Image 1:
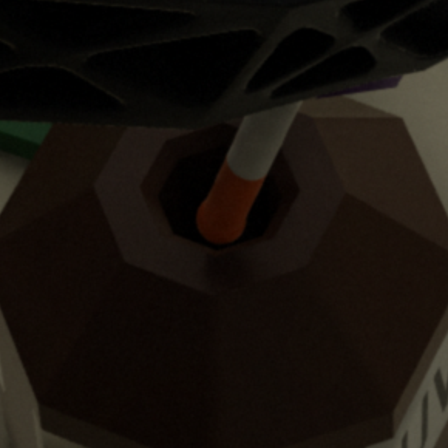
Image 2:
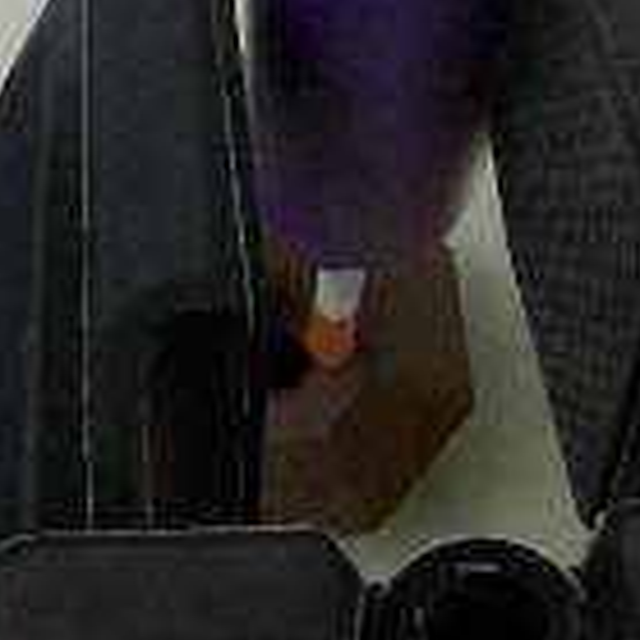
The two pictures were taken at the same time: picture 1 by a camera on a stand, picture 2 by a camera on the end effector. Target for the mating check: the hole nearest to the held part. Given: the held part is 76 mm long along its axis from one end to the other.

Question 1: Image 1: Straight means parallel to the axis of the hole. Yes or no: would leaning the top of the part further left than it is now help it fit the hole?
yes
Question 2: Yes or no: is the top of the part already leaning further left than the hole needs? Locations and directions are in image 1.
no
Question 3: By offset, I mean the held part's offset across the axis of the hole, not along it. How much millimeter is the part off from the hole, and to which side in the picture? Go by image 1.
0.7 mm to the left
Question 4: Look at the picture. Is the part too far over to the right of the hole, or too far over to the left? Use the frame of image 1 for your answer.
left
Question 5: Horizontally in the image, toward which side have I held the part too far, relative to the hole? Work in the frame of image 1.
The left.
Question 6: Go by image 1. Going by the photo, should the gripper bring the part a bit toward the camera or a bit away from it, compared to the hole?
A bit away from the camera, 6.4 mm.
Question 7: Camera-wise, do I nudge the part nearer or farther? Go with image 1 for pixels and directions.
farther
